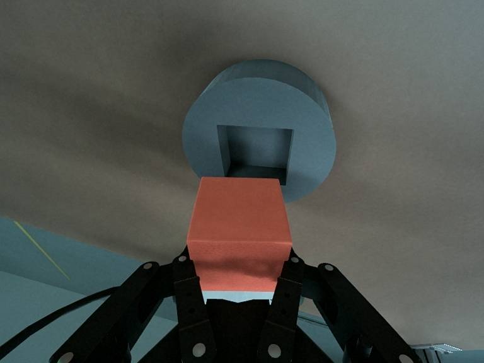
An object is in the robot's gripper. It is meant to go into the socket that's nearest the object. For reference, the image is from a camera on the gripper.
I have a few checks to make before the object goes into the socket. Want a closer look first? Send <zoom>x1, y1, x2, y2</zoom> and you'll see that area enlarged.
<zoom>150, 80, 360, 290</zoom>
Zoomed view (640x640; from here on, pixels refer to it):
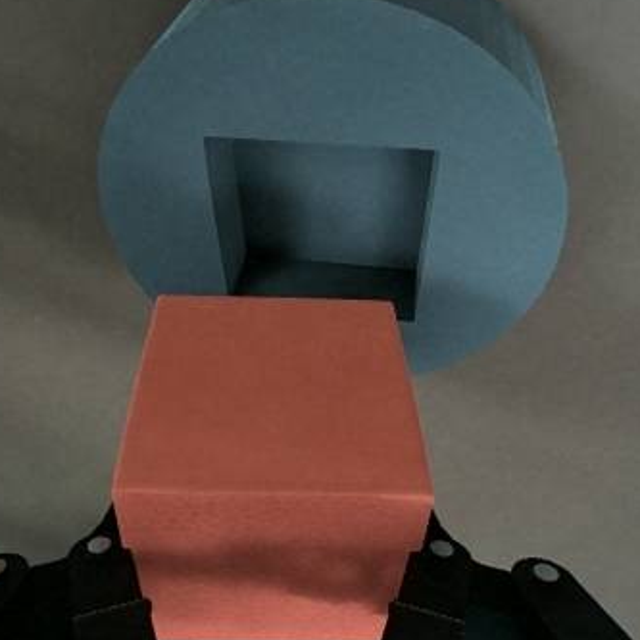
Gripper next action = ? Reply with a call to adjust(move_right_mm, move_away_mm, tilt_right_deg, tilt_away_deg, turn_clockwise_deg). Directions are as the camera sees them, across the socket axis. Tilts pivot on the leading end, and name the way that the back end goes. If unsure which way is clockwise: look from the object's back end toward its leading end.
adjust(2.7, -28.8, -9, 8, -3)
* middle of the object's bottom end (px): (273, 380)
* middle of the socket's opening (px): (317, 237)
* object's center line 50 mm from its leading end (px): (271, 537)
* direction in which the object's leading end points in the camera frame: [0.00, -0.62, 0.79]
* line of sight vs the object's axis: 44.6°
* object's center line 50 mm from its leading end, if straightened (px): (231, 546)
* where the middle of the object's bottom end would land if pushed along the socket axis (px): (292, 303)
